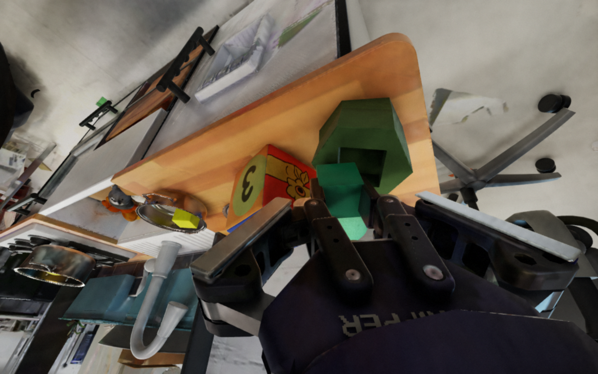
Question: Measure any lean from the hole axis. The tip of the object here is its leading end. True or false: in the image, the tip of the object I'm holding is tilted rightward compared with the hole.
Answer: False

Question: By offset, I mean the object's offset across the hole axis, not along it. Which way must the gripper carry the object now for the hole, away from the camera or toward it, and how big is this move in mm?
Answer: Toward the camera, 7.8 mm.

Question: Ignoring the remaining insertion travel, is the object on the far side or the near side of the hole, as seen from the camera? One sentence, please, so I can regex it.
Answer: It is on the far side.

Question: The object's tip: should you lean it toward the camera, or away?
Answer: toward

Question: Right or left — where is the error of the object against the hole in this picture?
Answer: Left

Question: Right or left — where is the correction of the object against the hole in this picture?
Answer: Right

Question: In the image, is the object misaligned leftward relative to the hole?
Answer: Yes
